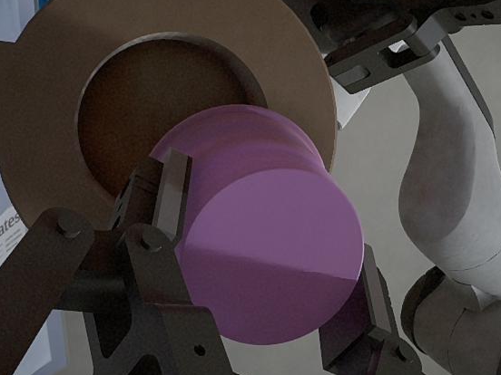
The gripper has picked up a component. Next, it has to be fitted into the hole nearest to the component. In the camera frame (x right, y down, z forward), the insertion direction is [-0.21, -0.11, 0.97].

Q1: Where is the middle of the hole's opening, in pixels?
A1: x=175, y=131

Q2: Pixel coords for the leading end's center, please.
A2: x=233, y=200

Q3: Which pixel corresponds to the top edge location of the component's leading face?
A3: x=236, y=103

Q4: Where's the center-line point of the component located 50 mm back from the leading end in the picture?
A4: x=271, y=254

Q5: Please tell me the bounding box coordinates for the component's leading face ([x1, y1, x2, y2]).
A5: [135, 103, 325, 289]

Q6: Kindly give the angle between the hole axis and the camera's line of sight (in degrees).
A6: 7 degrees

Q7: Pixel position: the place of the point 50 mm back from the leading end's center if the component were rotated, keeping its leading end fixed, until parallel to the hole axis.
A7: x=269, y=229

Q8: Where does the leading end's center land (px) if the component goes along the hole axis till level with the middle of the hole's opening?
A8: x=229, y=196

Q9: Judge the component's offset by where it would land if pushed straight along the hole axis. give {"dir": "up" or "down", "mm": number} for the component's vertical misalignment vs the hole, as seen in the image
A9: {"dir": "down", "mm": 23.7}

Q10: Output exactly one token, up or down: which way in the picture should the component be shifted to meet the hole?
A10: up

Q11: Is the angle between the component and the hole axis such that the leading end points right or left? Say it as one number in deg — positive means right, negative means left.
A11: -1

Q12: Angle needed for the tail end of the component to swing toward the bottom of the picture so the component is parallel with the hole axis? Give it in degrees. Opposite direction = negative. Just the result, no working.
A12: -8

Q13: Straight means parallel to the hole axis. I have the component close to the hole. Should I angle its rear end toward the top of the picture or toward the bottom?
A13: Top
